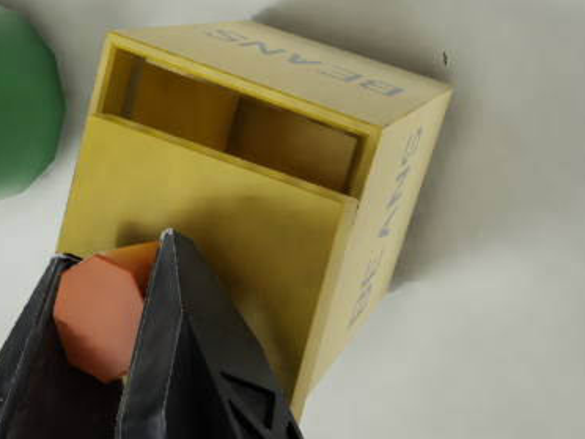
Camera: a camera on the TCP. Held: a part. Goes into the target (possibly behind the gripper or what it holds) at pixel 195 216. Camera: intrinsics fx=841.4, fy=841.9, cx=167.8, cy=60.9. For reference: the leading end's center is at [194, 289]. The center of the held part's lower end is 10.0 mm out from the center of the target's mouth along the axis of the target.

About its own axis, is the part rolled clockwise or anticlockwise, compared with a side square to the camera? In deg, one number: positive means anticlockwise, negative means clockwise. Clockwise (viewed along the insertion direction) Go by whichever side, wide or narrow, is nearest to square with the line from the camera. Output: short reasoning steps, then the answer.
Across its leading end, its midline runs from [160, 421] to [229, 154]
Square to the camera, that would run from [236, 435] to [156, 155]
So it's rolled about 36° clockwise
Answer: -36

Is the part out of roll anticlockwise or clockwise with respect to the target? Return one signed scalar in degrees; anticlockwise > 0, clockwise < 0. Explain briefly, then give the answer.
Across its leading end, its midline runs from [160, 421] to [229, 154]
Matched to the target, that would run from [152, 416] to [237, 157]
So it's rolled about 4° anticlockwise
Answer: 4

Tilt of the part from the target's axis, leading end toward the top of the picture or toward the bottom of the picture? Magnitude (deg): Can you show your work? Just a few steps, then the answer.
Leading end at [194, 289]
20 mm back along its center line: [123, 310]
If it were straight, that would be at [132, 333]
The difference has a component of 20.5 px toward the top of the picture
At about 6.89 px/mm, that's 20.5 / 6.89 = 3.0 mm
Its back end leans asin(3.0 / 20) = 9° that way, so its leading end points toward the bottom of the picture
Answer: Down, 9°

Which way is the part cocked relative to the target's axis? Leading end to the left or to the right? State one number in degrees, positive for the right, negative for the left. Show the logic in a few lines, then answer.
Leading end at [194, 289]
20 mm back along its center line: [123, 310]
If it were straight, that would be at [132, 333]
The difference has a component of 9.5 px to the left
At about 6.25 px/mm, that's 9.5 / 6.25 = 1.5 mm
Its back end leans asin(1.5 / 20) = 4° that way, so its leading end points to the right
Answer: 4

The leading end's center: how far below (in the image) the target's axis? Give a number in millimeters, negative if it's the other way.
9.0

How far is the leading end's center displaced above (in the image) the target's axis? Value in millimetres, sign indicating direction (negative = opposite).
-9.0

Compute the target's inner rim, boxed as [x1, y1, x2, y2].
[56, 44, 366, 401]

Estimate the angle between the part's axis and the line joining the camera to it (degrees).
31°

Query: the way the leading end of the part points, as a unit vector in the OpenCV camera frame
[0.53, 0.08, 0.85]

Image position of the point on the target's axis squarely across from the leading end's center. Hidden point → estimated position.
[168, 230]

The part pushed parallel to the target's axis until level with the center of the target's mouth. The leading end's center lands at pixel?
[219, 271]

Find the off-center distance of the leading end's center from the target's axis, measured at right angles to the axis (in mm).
10.1 mm
